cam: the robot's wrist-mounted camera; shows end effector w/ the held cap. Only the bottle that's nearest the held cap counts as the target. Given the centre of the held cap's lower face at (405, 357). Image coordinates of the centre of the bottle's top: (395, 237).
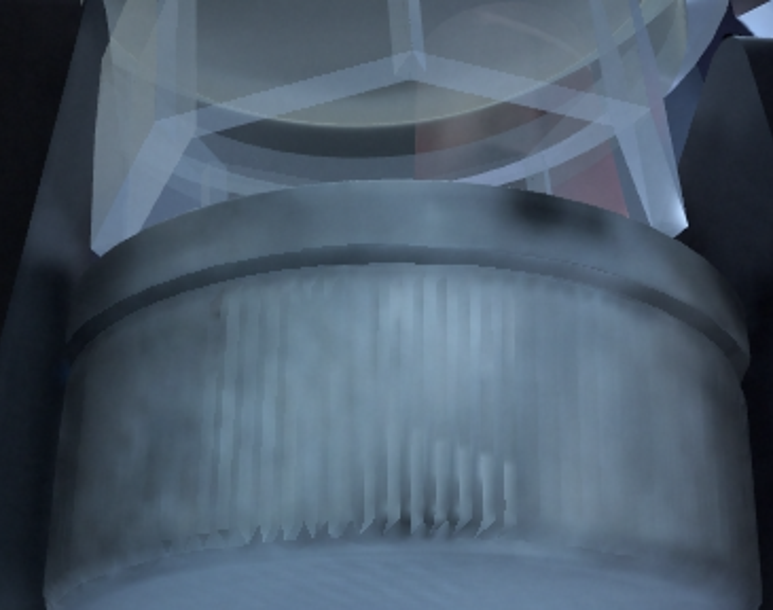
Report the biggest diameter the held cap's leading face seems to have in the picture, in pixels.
689

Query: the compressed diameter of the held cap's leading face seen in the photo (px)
297

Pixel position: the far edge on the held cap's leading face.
(414, 472)

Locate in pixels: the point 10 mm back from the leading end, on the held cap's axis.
(403, 589)

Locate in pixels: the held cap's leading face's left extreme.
(70, 360)

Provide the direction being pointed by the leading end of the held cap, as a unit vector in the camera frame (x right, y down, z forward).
[-0.01, -0.89, 0.46]

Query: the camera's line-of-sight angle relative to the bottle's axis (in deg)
61

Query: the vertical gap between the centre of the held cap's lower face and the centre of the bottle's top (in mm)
2.4

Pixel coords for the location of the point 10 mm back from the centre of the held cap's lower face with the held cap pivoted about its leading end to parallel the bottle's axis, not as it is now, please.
(423, 589)

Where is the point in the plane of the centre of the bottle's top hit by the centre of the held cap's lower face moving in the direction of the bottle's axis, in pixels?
(401, 307)

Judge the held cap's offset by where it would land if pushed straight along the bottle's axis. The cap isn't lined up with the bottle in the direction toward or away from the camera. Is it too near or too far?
Too far

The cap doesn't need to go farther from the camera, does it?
No, it doesn't.

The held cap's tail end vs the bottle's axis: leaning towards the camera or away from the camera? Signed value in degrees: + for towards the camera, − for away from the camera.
+1

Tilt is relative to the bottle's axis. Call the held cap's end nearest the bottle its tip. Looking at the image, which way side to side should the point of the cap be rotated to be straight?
Left

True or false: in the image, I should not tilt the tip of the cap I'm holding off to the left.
False

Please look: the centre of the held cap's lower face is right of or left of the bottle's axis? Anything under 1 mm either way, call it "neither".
neither
